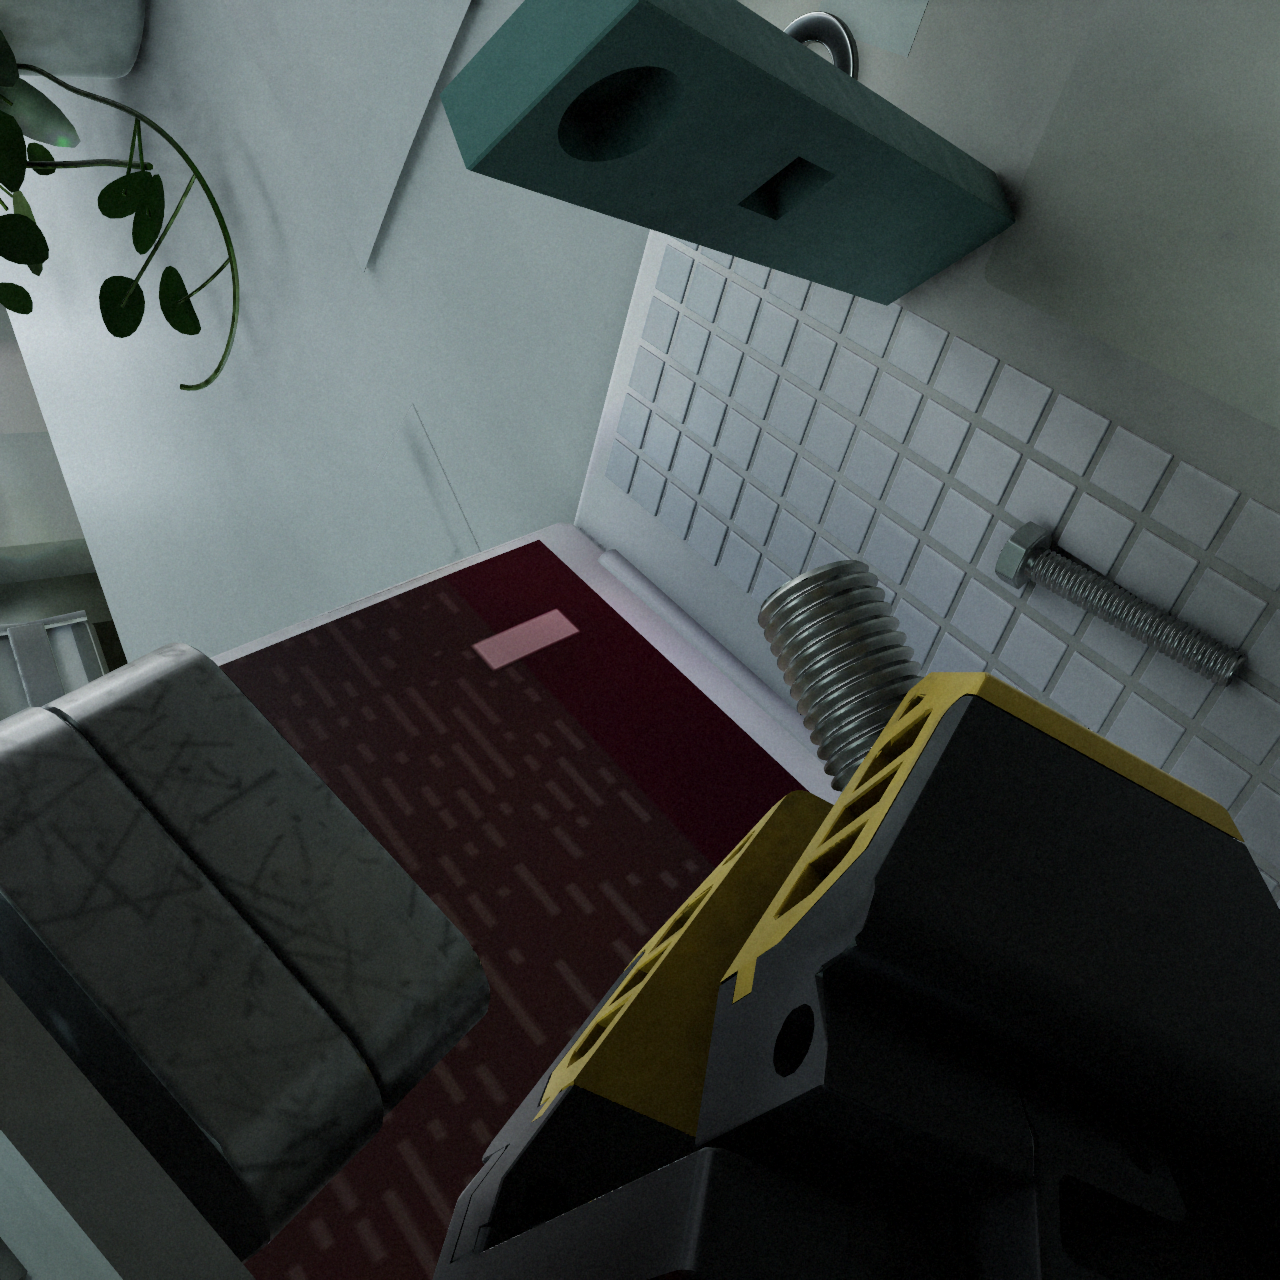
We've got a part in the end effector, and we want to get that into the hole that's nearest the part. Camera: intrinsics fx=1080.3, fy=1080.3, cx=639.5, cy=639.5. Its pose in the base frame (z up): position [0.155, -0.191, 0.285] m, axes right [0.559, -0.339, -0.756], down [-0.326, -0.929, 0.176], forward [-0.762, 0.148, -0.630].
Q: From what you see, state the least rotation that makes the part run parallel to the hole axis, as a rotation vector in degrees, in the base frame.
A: [5, 0, -9]

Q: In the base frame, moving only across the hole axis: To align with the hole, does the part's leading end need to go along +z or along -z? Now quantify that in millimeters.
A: 0.1 mm +z

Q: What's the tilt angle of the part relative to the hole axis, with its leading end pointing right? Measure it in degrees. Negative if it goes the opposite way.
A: -3.4

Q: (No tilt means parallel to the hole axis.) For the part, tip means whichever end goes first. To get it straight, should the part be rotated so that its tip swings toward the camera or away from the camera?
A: Toward the camera

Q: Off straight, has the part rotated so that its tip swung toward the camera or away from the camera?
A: Away from the camera

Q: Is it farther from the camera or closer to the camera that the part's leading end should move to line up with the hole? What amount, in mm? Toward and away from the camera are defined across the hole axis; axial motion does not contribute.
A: 0.4 mm farther

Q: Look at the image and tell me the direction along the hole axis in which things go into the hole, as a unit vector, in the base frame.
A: [0.00, 1.00, 0.00]

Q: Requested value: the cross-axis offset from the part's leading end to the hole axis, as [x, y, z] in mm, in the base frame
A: [-0.6, 0.0, 0.1]
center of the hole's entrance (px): (621, 116)
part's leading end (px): (810, 588)
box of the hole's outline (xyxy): [557, 66, 684, 161]
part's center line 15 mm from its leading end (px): (850, 674)
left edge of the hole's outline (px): (560, 145)
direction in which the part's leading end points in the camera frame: [-0.35, -0.88, 0.32]
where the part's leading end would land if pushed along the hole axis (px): (623, 114)
